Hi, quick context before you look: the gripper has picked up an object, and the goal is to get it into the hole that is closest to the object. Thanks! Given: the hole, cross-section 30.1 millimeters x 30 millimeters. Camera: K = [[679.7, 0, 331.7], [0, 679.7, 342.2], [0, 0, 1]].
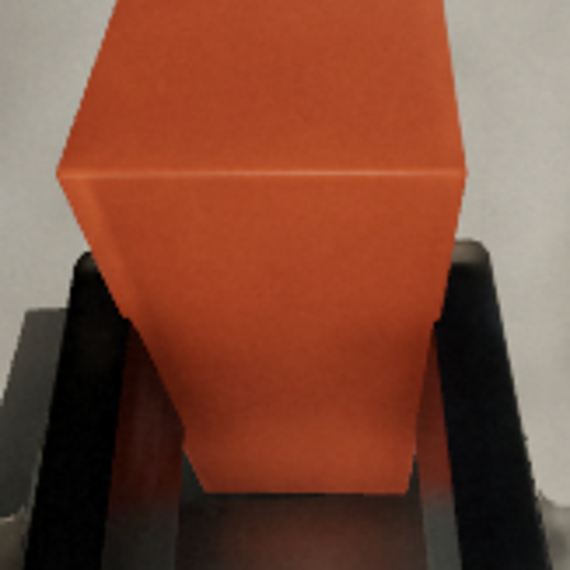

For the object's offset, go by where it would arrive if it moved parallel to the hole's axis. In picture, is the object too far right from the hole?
Yes
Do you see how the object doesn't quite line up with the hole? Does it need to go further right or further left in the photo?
It needs to go further left.
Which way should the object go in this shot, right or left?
It should go left.
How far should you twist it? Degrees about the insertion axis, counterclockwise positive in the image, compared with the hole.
+3
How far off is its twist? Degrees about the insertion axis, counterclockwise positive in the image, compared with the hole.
-3
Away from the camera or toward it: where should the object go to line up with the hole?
Away from it
